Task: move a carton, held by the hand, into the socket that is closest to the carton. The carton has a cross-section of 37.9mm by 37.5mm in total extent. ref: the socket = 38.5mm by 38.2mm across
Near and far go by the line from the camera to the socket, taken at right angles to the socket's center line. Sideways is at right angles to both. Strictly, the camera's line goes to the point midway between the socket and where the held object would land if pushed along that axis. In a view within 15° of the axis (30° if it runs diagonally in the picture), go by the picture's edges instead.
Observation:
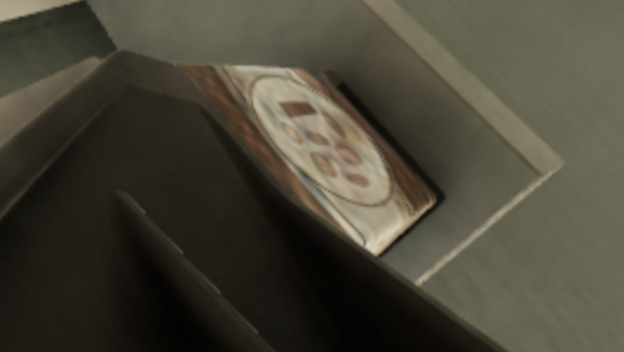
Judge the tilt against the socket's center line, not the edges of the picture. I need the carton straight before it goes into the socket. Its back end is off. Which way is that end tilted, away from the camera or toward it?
Toward the camera.

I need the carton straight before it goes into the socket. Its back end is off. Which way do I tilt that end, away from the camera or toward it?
Away from the camera.

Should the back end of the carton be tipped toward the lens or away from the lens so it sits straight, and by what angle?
Away from the lens, 5°
